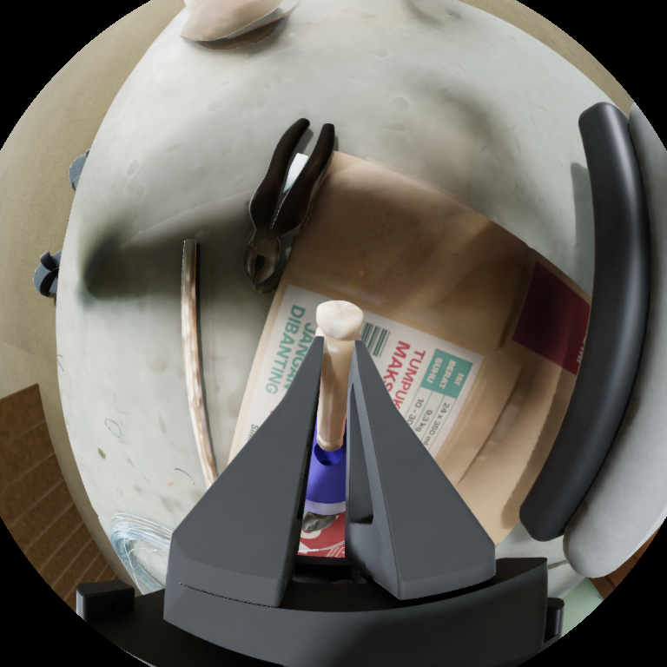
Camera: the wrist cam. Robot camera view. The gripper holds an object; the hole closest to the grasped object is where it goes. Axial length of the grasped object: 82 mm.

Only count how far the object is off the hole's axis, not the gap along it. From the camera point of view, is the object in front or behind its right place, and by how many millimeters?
Behind, 5 mm
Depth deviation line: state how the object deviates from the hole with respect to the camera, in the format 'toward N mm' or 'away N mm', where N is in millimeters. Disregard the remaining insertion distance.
away 5 mm
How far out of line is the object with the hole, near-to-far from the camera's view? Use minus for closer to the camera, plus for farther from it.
+5 mm
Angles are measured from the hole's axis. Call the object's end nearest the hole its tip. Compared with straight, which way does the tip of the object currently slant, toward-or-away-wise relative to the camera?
Toward the camera
